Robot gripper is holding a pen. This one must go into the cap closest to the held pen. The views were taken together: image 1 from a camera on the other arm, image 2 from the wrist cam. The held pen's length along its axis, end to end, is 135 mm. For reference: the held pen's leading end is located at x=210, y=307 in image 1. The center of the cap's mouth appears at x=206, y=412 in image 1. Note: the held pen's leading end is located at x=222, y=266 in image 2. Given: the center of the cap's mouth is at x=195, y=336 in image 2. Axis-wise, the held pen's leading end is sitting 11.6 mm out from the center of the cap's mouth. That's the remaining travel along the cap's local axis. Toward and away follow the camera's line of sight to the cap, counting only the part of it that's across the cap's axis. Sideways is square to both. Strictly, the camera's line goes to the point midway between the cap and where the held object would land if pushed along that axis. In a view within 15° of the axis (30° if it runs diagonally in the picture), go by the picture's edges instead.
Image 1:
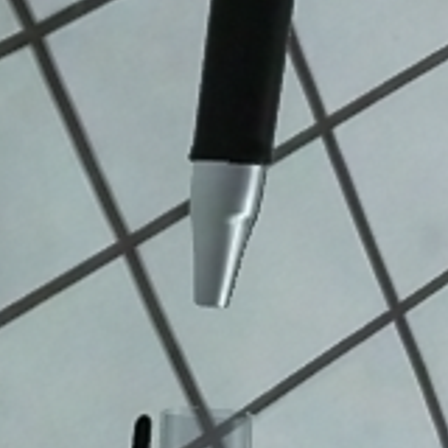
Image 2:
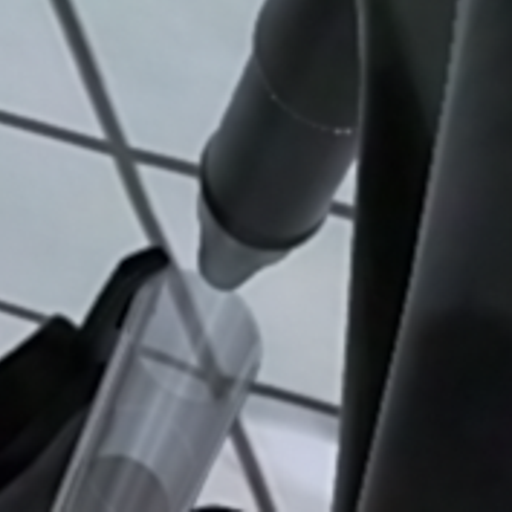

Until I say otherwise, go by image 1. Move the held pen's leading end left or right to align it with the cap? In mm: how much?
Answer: 0.0 mm
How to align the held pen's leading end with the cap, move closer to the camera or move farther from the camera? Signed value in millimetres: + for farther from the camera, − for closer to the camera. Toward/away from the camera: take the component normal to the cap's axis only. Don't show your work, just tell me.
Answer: 0.3
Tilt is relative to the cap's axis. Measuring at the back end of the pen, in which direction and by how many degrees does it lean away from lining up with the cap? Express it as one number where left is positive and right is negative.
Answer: -4.7°
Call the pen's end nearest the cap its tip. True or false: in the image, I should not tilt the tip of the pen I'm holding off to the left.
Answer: True
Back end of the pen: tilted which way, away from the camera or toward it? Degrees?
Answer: Toward the camera, 3.9°
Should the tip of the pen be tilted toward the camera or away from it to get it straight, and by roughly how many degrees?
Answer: Toward the camera, 3.9°
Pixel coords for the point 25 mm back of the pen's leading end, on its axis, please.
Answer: x=242, y=68
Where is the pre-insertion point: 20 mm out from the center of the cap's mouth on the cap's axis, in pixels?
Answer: x=214, y=229
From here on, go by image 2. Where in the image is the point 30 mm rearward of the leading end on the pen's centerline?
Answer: x=307, y=97
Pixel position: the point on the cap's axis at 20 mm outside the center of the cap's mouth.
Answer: x=250, y=208
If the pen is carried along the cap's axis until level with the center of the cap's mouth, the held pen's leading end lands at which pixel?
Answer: x=191, y=338
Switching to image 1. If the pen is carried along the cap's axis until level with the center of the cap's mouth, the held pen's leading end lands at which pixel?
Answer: x=206, y=413
